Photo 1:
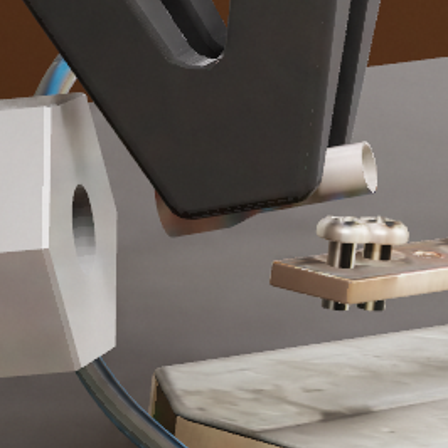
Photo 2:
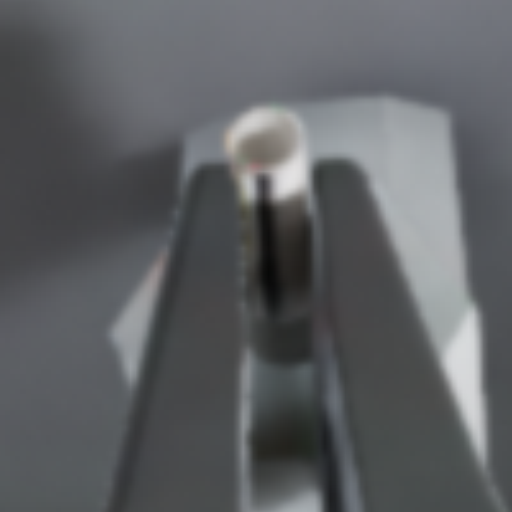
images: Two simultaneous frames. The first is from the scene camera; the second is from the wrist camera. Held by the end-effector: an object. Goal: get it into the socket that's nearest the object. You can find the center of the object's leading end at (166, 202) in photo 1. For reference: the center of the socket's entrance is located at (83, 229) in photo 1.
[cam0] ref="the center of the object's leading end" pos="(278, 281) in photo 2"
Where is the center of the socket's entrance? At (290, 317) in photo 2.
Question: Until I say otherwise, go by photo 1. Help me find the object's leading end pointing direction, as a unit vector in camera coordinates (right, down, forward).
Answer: [-0.95, 0.15, 0.28]

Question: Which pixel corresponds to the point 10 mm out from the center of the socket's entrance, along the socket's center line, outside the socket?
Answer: (183, 220)

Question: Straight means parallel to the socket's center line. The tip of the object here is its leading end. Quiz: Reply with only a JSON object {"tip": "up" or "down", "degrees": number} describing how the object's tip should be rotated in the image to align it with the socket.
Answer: {"tip": "up", "degrees": 5}

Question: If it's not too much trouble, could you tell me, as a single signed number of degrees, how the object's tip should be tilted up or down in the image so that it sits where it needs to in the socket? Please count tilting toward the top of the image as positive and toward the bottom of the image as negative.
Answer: +5°

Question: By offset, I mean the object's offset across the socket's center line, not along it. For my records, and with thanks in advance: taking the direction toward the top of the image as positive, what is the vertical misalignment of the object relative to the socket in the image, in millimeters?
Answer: +1.9 mm

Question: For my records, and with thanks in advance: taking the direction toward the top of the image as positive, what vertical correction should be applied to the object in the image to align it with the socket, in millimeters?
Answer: -1.9 mm

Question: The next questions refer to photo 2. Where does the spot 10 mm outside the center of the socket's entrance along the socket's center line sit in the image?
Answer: (275, 250)

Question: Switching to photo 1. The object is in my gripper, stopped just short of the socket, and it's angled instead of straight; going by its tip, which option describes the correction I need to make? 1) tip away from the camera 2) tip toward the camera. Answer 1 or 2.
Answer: 2

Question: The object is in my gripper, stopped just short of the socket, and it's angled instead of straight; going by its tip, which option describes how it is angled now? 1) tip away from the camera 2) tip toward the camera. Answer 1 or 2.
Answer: 1

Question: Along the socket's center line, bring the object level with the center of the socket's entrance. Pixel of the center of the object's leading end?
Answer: (81, 210)

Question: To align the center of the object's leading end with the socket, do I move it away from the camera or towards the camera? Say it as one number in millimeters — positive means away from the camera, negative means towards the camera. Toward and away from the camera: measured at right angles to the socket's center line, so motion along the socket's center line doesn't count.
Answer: 0.2

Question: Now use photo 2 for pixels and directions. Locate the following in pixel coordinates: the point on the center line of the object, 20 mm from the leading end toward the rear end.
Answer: (266, 144)

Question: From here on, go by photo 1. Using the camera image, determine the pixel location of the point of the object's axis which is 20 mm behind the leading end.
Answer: (362, 168)

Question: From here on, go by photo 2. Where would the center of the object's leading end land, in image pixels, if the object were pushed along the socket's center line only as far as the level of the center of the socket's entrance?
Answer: (291, 337)

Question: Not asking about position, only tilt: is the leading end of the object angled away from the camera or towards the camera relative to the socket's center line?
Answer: away

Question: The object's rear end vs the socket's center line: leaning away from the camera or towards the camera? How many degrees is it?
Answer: towards, 6 degrees
